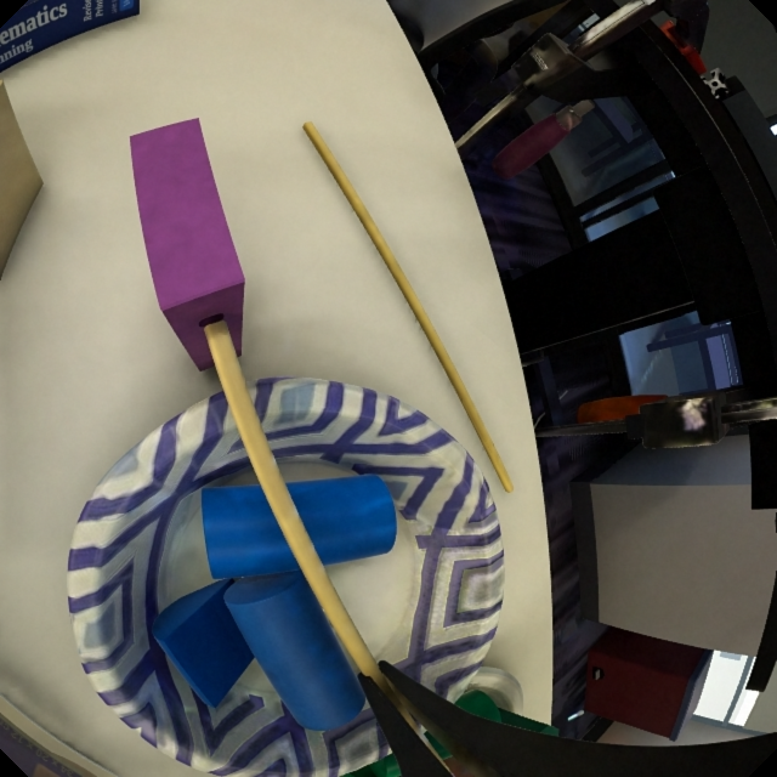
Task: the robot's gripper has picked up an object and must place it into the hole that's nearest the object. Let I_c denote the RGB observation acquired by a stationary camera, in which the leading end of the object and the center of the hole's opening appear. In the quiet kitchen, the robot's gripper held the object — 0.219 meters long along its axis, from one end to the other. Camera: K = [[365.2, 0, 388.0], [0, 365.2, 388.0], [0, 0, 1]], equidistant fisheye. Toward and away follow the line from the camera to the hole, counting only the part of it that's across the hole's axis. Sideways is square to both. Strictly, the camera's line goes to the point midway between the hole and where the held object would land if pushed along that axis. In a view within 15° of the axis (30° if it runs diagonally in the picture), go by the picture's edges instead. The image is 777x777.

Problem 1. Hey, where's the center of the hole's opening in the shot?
[211, 320]
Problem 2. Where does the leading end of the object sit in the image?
[214, 324]
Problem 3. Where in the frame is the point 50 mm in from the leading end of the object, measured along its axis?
[296, 536]
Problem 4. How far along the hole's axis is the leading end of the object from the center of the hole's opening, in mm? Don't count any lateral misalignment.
2.4 mm
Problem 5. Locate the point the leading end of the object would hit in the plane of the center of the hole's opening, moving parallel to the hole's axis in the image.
[211, 314]
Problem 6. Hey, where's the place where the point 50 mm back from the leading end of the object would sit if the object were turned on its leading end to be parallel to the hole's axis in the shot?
[304, 538]
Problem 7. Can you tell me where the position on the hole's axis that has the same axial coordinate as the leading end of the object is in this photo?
[214, 330]
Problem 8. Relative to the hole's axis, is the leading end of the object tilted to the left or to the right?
right
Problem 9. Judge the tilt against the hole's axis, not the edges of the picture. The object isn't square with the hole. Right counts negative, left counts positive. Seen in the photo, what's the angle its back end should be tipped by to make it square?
-1.6°
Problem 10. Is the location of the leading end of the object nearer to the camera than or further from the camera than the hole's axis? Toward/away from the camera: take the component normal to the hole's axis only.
nearer
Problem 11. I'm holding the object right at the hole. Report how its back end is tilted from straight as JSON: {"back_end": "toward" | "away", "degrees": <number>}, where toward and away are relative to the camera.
{"back_end": "away", "degrees": 3.5}
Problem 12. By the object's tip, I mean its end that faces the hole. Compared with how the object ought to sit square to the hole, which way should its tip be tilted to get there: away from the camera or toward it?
Away from the camera
